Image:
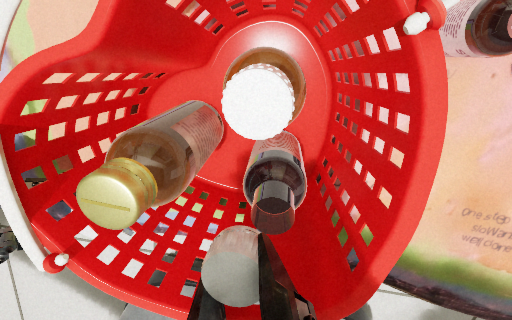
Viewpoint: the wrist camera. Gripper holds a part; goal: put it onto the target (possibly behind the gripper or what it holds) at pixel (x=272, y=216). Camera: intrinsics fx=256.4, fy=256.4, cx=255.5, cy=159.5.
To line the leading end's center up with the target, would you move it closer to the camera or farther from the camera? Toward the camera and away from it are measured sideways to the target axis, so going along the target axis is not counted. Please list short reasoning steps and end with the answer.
Leading end at (242, 251), target at (272, 216)
Gap along the axis ≈ 14.2 mm
Pushed straight on, it lands at (246, 233)
Its miss has a component of 20.9 px farther from the camera
Scale that way ≈ 1.46 px/mm
Offset = 20.9 / 1.46 = 14.3 mm
Answer: closer
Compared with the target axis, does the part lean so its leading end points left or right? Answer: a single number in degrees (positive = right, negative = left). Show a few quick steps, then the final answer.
Leading end at (242, 251)
20 mm back along its center line: (233, 279)
If it were straight, that would be at (236, 282)
The difference has a component of 3.0 px left
At about 2.2 px/mm, that's 3.0 / 2.2 = 1.4 mm
Its tail end leans asin(1.4 / 20) = 4° that way, so its leading end points right
Answer: 4
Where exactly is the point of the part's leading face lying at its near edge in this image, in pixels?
(246, 225)
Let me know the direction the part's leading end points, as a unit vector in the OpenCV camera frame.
[0.16, -0.30, 0.94]
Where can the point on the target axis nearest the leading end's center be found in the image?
(271, 233)
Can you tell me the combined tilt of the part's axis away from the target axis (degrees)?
6
